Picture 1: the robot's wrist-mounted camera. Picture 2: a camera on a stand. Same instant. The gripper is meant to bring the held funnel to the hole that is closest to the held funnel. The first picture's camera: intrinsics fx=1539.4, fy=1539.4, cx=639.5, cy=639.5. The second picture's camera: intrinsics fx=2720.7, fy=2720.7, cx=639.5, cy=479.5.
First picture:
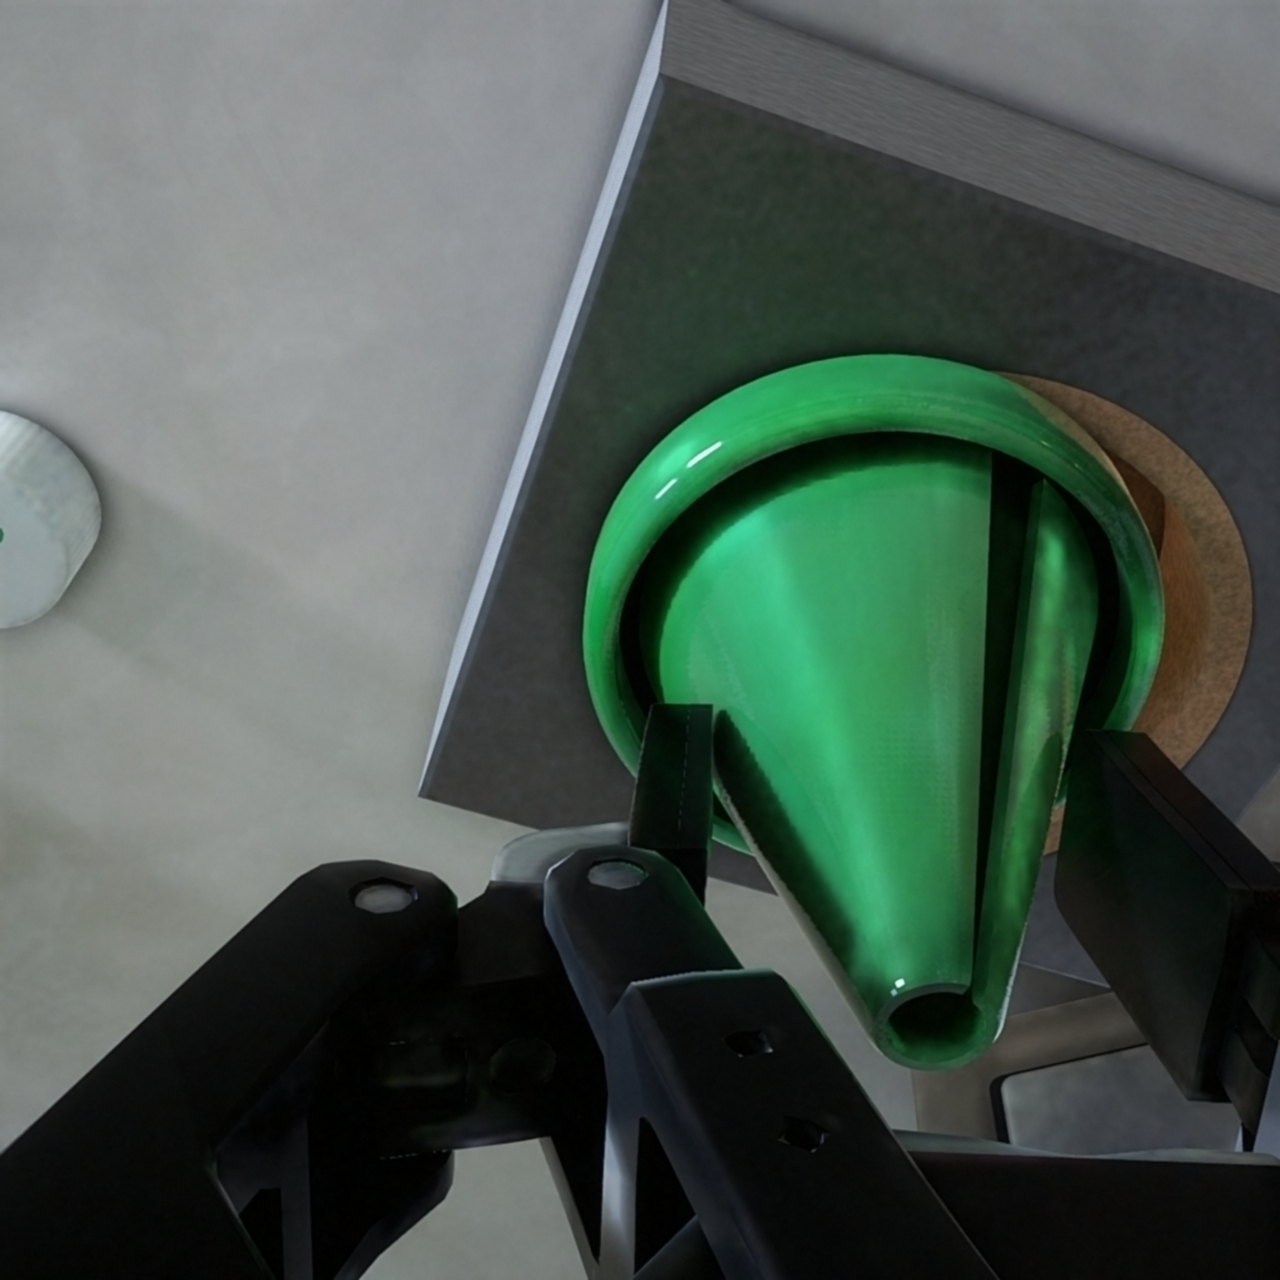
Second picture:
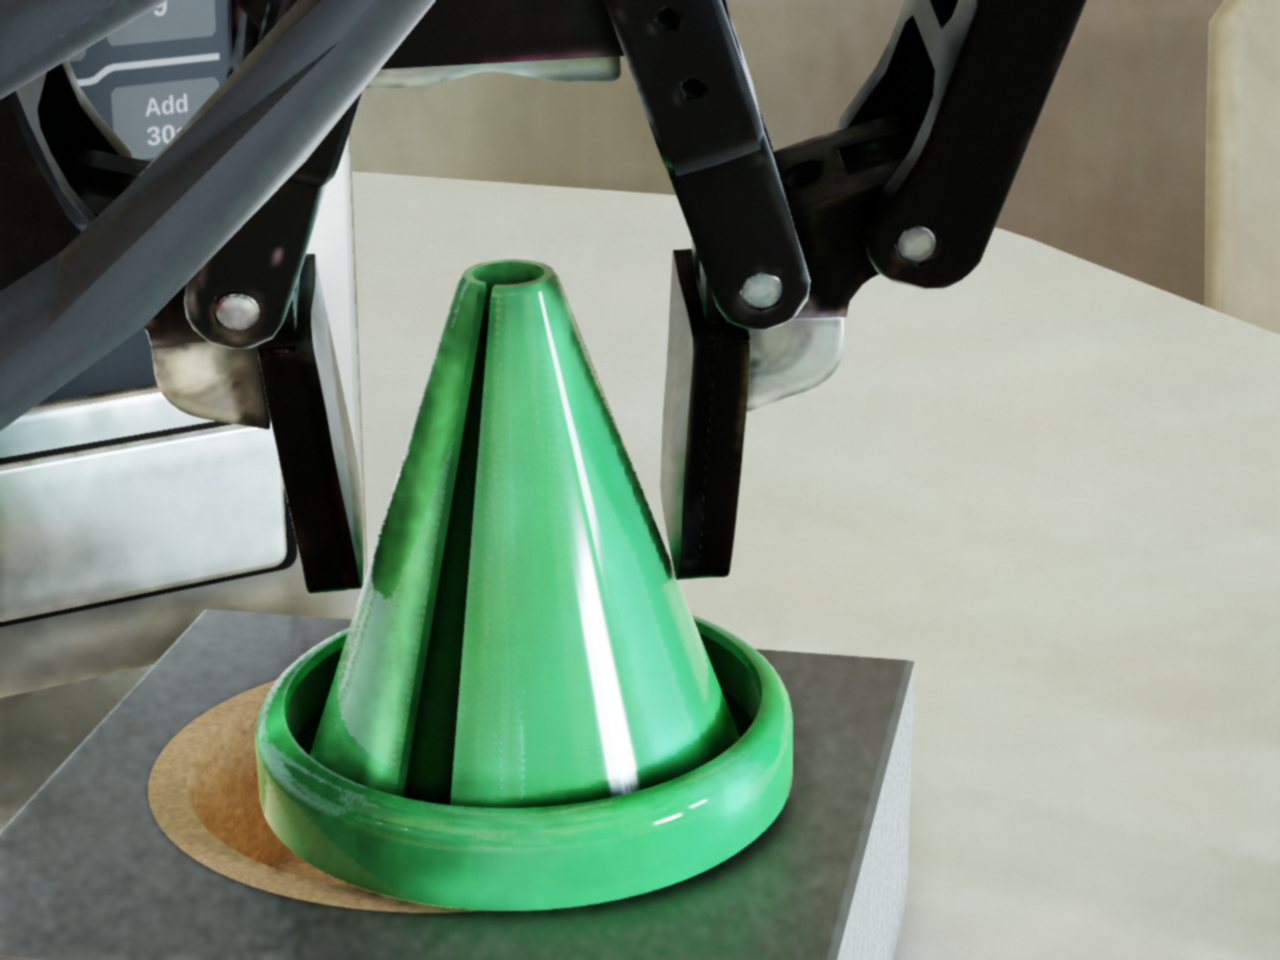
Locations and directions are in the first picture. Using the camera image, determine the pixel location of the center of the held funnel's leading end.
(863, 612)
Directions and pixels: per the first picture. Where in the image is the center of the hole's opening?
(927, 653)
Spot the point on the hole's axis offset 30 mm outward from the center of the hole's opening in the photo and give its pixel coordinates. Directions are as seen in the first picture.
(954, 810)
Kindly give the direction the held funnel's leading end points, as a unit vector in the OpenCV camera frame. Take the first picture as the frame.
[0.03, -0.55, 0.84]
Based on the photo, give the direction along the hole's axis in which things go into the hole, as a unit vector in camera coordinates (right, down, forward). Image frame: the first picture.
[0.05, -0.59, 0.81]
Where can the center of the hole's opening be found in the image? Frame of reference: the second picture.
(454, 767)
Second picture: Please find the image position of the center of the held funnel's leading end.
(526, 774)
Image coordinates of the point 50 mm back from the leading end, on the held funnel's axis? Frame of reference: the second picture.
(513, 418)
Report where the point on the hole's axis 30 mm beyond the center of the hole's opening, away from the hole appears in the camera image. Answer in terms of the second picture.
(448, 558)
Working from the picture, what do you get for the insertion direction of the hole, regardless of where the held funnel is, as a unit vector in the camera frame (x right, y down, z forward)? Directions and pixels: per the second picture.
[0.00, 0.94, 0.33]
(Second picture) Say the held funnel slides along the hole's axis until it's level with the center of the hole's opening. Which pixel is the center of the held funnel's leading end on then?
(527, 788)
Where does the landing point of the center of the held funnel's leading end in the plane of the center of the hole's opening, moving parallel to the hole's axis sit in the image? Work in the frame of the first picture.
(862, 603)
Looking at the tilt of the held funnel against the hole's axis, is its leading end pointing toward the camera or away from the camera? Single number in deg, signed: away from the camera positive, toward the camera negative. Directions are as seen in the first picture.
+2
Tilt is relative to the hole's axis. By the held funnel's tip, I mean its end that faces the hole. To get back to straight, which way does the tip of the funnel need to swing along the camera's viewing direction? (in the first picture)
Toward the camera
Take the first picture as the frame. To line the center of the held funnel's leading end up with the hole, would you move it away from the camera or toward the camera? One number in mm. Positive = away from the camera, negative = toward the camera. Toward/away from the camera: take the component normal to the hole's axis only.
+9.5
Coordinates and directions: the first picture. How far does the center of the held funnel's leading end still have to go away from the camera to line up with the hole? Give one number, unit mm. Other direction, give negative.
+9.5
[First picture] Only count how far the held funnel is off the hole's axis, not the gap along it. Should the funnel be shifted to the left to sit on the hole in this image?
No
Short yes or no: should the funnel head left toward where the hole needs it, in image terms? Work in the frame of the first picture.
No
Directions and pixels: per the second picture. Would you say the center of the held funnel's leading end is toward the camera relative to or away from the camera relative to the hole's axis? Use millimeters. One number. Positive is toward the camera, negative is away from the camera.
+7.1
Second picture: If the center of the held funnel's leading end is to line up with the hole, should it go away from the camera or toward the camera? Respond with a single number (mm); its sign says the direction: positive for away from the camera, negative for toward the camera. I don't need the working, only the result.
+7.1
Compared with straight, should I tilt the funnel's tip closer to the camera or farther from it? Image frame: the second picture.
Closer to the camera.
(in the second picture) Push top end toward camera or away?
away
